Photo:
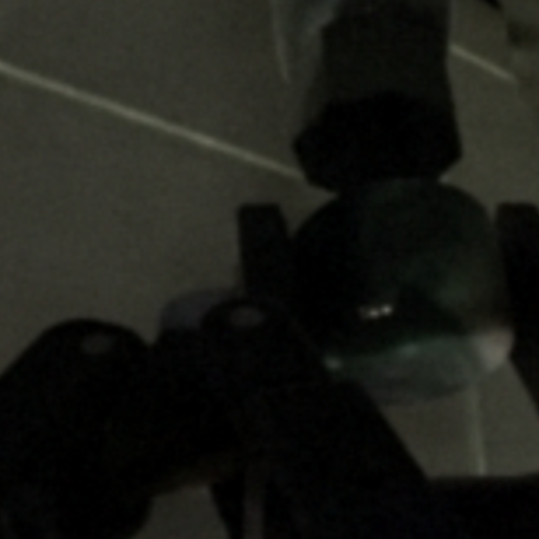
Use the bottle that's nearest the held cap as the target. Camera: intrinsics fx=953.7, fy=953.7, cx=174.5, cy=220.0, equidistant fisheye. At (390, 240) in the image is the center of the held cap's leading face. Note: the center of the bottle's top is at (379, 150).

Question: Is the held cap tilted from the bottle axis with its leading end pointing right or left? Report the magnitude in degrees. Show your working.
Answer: Leading end at (390, 240)
20 mm back along its center line: (406, 342)
If it were straight, that would be at (399, 343)
The difference has a component of 6.4 px right
At about 6.24 px/mm, that's 6.4 / 6.24 = 1.0 mm
Its rear end leans asin(1.0 / 20) = 3° that way, so its leading end points left
Answer: 3° left
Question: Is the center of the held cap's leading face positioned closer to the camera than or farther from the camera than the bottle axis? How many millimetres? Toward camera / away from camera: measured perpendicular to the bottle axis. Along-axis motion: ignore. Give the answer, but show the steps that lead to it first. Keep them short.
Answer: Leading end at (390, 240), bottle at (379, 150)
Gap along the axis ≈ 16.7 mm
Pushed straight on, it lands at (382, 164)
Its miss has a component of 14.5 px farther from the camera
Scale that way ≈ 3.55 px/mm
Offset = 14.5 / 3.55 = 4.1 mm
Answer: 4.1 mm farther
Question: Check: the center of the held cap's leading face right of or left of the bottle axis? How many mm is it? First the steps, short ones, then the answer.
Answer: Leading end at (390, 240), bottle at (379, 150)
Gap along the axis ≈ 16.7 mm
Pushed straight on, it lands at (382, 164)
Its miss has a component of 1.0 px right
Scale that way ≈ 5.54 px/mm
Offset = 1.0 / 5.54 = 0.2 mm
Answer: 0.2 mm right
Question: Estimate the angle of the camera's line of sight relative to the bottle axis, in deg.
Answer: 50
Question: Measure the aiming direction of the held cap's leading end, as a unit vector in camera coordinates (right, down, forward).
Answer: [0.00, -0.80, 0.60]
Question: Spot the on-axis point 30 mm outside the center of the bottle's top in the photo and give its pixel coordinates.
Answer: (394, 294)
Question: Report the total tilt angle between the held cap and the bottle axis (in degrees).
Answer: 3
